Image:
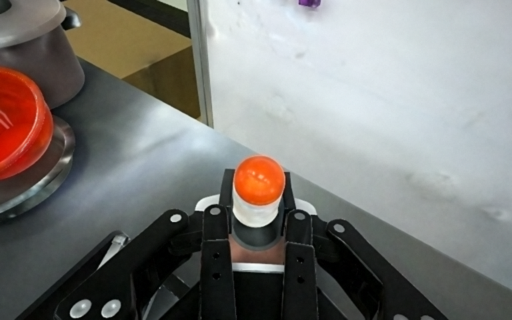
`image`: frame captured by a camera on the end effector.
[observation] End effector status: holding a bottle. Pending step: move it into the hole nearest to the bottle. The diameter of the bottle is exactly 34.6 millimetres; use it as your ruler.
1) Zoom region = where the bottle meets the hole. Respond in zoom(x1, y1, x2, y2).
zoom(160, 110, 330, 280)
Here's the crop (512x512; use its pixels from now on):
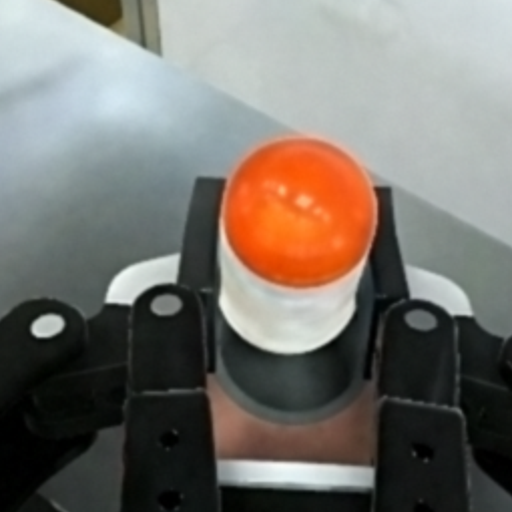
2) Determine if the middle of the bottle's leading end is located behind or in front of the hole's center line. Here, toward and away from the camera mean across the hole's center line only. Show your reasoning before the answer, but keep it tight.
Leading end at (287, 284), hole at (291, 340)
Gap along the axis ≈ 9.8 mm
Pushed straight in, it lands at (284, 303)
Its miss has a component of 35.5 px away from the viewer
Scale that way ≈ 3.65 px/mm
Offset = 35.5 / 3.65 = 9.7 mm
Answer: Behind
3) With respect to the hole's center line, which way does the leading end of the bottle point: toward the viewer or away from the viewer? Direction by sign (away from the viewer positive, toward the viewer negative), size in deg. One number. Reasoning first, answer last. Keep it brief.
If it were straight, the bottle would be seen about 30° from end-on
It's seen about 17° from end-on
Its top leans 30 - 17 = 13° toward the viewer, so its leading end points away from the viewer
Answer: 13
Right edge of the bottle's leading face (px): (356, 296)
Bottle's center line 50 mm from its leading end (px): (301, 205)
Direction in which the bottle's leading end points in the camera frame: [-0.05, 0.45, 0.89]
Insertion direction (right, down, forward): [-0.08, 0.63, 0.77]
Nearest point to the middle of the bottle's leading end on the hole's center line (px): (295, 322)
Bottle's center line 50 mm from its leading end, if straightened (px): (308, 155)
